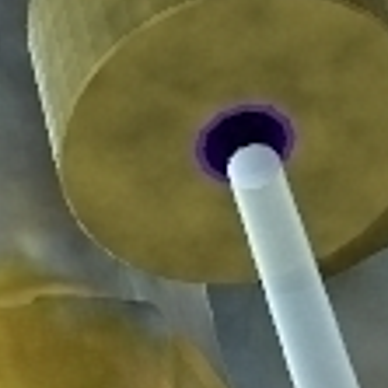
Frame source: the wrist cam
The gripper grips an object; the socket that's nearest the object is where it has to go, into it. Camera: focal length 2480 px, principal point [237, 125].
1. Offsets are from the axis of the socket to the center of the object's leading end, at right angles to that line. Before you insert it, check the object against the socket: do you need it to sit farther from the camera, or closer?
Farther
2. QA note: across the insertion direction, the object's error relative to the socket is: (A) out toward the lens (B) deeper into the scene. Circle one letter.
A
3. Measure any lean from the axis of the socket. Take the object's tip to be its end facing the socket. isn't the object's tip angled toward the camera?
no
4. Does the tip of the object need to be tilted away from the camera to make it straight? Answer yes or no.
no
